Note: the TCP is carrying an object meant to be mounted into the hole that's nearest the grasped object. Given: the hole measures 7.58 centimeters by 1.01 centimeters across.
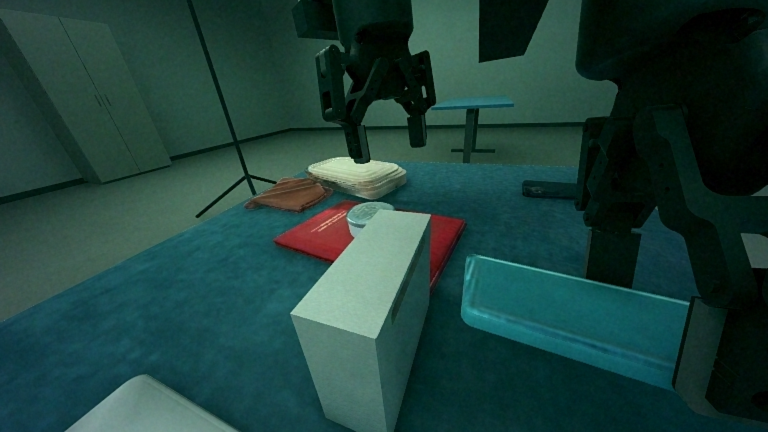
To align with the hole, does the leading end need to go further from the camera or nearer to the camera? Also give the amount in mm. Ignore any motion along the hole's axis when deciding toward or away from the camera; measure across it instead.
Can't tell exactly from this view: somewhere between 2.0 mm nearer and 10.0 mm further. A closer look or another angle would help.
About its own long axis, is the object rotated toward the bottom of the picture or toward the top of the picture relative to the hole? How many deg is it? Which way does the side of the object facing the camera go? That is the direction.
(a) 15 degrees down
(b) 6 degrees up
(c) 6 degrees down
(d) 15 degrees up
d
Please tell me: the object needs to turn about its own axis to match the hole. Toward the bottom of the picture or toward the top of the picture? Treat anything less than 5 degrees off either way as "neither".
Down
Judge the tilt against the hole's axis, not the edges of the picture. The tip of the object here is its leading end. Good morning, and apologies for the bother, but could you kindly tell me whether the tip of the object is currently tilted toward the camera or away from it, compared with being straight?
Toward
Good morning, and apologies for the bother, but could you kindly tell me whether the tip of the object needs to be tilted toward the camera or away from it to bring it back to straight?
Away
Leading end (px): [463, 280]
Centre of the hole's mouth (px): [411, 270]
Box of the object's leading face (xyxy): [460, 256, 465, 318]
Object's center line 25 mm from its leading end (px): [510, 291]
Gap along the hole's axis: 30.3 mm
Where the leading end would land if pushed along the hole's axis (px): [411, 271]
